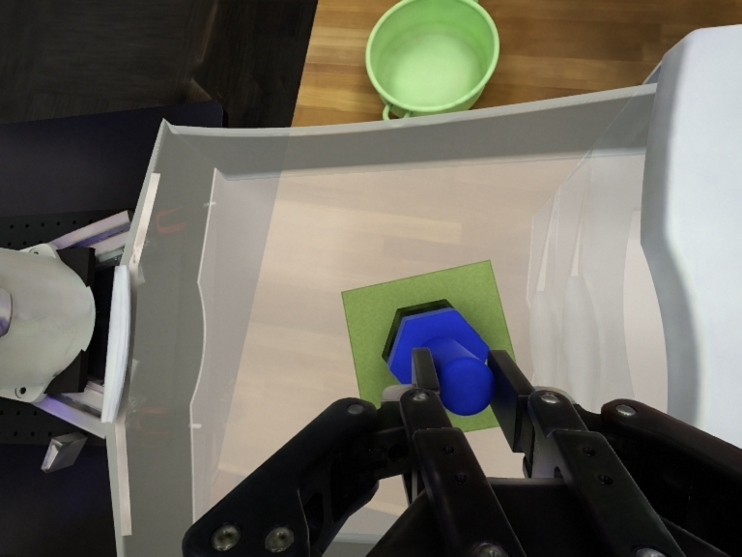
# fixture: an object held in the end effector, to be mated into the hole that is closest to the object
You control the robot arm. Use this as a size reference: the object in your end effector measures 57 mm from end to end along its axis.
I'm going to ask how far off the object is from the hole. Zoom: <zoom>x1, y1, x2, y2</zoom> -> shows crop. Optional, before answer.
<zoom>330, 260, 560, 490</zoom>
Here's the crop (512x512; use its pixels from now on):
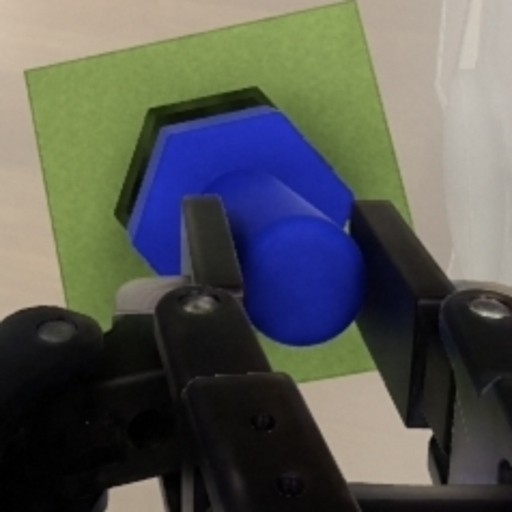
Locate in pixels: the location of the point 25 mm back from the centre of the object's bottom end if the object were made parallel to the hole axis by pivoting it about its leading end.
(232, 210)
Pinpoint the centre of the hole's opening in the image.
(223, 193)
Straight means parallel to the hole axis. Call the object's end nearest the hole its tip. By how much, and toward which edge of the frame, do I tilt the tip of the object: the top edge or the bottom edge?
12° toward the bottom edge
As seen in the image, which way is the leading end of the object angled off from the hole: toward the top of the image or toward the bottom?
top
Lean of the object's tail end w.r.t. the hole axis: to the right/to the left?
Right
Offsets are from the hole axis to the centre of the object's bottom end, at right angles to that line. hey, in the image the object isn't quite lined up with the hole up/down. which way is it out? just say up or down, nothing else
down
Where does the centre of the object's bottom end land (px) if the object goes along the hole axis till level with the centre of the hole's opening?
(231, 206)
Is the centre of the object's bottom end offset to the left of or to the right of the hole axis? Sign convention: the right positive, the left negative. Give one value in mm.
1.9
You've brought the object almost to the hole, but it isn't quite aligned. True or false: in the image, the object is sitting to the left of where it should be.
False
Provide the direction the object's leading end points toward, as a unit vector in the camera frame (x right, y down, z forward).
[-0.06, -0.05, 1.00]
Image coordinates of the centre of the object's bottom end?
(231, 207)
